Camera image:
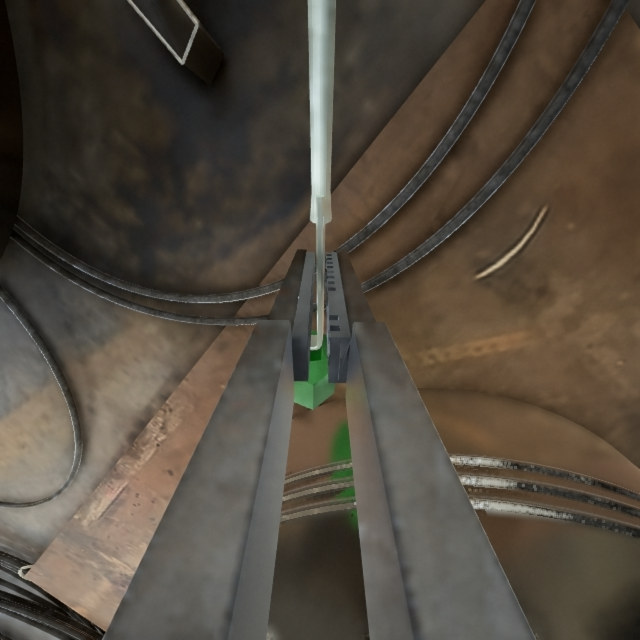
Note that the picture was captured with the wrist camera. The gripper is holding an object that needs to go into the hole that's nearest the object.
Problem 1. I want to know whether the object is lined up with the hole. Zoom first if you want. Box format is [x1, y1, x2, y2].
[250, 320, 350, 420]
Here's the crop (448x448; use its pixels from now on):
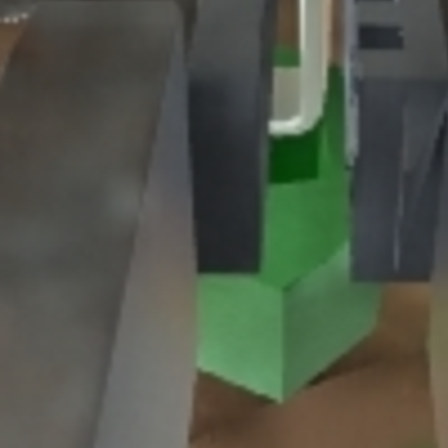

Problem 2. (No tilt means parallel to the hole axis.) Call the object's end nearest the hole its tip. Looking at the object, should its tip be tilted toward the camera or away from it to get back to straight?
away

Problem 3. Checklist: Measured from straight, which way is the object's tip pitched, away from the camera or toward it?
The tip is pitched 8° toward the camera.

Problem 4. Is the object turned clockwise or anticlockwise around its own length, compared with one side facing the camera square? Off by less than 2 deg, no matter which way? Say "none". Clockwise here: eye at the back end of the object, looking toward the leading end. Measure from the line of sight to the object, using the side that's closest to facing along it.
clockwise

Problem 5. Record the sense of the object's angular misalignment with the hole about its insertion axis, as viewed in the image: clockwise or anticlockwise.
clockwise

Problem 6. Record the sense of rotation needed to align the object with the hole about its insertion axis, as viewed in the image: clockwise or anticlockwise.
anticlockwise

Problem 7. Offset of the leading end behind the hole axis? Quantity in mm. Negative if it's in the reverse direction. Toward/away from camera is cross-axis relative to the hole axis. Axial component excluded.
-3.1

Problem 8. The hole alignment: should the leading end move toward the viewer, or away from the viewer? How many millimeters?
away, 3.1 mm
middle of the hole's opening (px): [264, 152]
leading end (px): [257, 105]
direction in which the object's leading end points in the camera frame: [0.00, 0.68, 0.73]
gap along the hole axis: 17.3 mm
